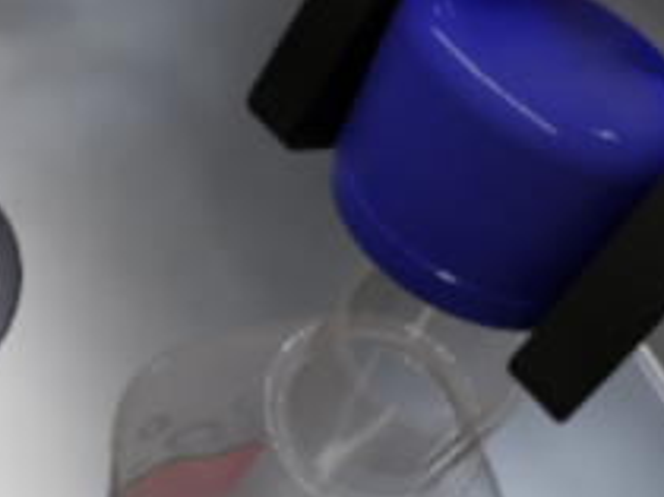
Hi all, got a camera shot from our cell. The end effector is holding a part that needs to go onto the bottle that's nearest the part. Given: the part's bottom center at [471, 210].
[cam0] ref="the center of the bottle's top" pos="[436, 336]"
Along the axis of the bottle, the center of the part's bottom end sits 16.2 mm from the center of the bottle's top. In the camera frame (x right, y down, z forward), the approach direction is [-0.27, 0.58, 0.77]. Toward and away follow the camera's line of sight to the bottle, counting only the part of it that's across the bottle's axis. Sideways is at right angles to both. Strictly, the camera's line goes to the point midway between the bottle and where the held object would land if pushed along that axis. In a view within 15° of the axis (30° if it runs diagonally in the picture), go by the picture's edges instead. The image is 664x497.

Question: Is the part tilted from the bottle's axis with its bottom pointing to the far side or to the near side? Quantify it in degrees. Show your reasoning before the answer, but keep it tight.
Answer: If it were straight, the part would be seen about 47° from end-on
It's seen about 53° from end-on
Its back end leans 53 - 47 = 6° to the far side, so its bottom points to the near side
=> Near side, 6°
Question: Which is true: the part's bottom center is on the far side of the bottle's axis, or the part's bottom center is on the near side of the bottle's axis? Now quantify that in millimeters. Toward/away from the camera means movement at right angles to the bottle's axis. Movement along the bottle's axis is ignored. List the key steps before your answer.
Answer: Bottom at [471, 210], bottle at [436, 336]
Gap along the axis ≈ 16.2 mm
Pushed straight on, it lands at [416, 295]
Its miss has a component of 22.0 px to the far side
Scale that way ≈ 6.62 px/mm
Offset = 22.0 / 6.62 = 3.3 mm
=> Far side, 3.3 mm
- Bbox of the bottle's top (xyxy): [331, 246, 531, 436]
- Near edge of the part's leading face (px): [408, 294]
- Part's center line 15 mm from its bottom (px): [537, 100]
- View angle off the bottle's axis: 39°
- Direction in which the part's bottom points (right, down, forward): [-0.30, 0.65, 0.69]
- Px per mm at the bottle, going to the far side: 6.8
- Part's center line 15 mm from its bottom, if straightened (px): [536, 109]
